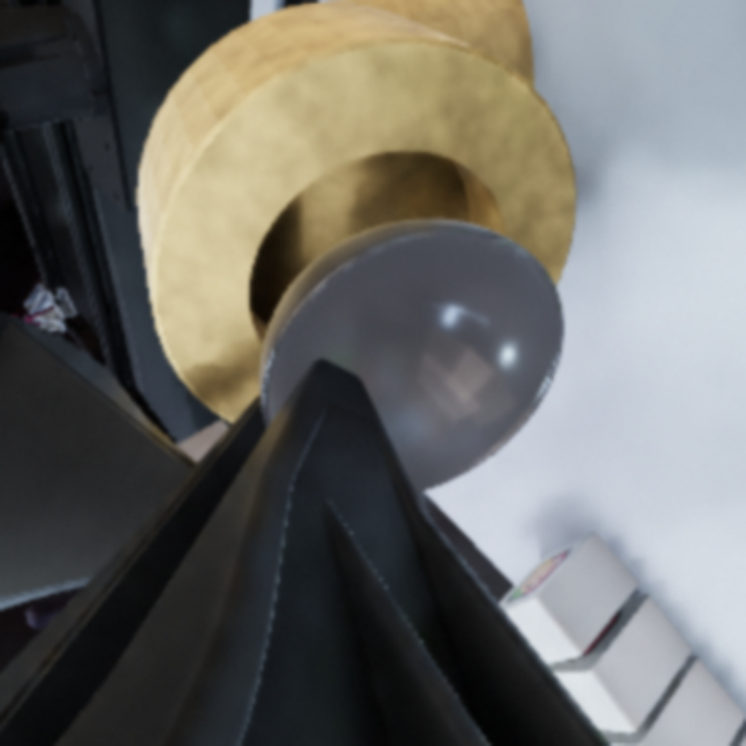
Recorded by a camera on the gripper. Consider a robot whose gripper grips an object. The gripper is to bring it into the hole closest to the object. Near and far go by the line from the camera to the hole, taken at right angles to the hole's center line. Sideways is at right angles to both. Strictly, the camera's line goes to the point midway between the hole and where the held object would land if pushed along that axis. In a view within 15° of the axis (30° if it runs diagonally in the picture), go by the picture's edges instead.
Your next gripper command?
Swing the object's rear end 5.1 deg to the far side, pivoting on its leading end. Move the object 4.6 mm right. Then push it straight in.
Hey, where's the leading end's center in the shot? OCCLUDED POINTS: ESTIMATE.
(371, 305)
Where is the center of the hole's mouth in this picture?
(385, 284)
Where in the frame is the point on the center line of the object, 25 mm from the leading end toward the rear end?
(419, 377)
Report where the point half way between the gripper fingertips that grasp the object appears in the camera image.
(305, 386)
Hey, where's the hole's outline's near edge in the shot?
(313, 178)
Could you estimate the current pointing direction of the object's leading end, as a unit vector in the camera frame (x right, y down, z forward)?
[-0.31, -0.53, 0.79]
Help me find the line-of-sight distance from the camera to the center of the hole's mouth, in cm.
11.6 cm
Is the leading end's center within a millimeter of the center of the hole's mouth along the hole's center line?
yes
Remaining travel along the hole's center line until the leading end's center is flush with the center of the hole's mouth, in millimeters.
0.7 mm
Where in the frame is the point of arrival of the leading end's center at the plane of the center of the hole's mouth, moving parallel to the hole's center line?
(369, 303)
